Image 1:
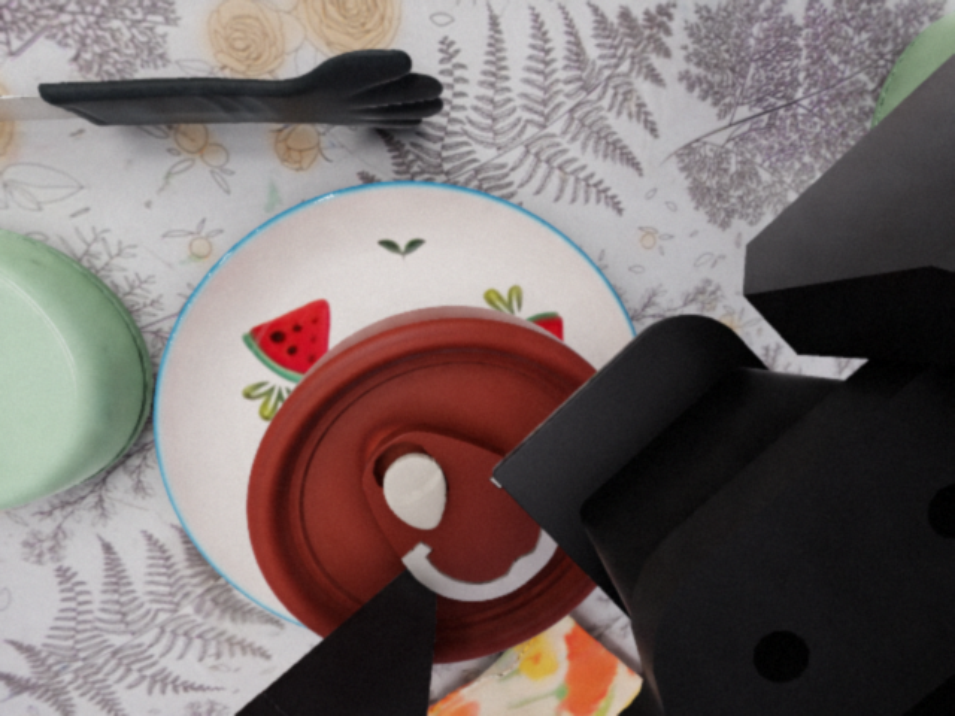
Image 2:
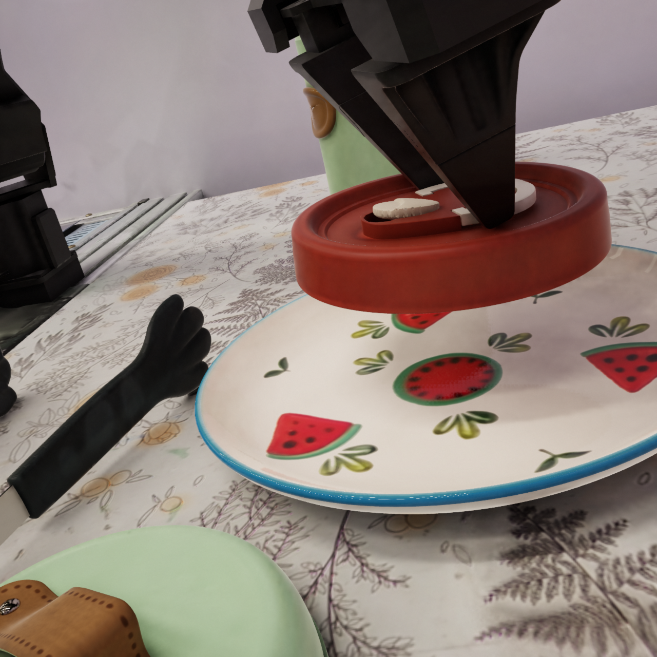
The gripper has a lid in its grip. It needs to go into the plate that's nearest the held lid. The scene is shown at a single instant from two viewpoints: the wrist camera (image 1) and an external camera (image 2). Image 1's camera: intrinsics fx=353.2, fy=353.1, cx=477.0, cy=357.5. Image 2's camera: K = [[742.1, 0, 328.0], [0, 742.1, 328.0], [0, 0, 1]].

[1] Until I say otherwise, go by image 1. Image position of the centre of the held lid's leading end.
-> (454, 477)
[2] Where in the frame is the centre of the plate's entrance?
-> (426, 441)
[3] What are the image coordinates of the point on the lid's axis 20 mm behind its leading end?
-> (460, 516)
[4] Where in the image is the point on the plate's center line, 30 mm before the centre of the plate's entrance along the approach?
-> (426, 477)
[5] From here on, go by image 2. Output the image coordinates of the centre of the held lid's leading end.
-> (447, 250)
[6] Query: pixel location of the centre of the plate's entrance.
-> (451, 333)
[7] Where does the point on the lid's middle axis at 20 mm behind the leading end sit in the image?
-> (442, 200)
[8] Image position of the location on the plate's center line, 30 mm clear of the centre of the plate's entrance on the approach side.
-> (438, 261)
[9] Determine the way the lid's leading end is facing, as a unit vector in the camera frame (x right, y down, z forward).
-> [0.16, 0.90, 0.40]
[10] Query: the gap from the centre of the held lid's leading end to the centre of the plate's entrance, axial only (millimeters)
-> 30.6 mm
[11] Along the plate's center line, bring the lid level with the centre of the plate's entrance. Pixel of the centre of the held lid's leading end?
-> (460, 322)
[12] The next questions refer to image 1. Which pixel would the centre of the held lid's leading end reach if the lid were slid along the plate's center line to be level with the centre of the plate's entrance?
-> (448, 440)
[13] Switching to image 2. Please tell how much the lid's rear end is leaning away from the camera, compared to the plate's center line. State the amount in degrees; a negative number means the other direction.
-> -1
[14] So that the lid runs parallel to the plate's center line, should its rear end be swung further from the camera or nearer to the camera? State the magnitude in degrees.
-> Further, 1°
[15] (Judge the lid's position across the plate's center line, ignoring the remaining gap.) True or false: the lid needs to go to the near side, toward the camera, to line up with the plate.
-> True
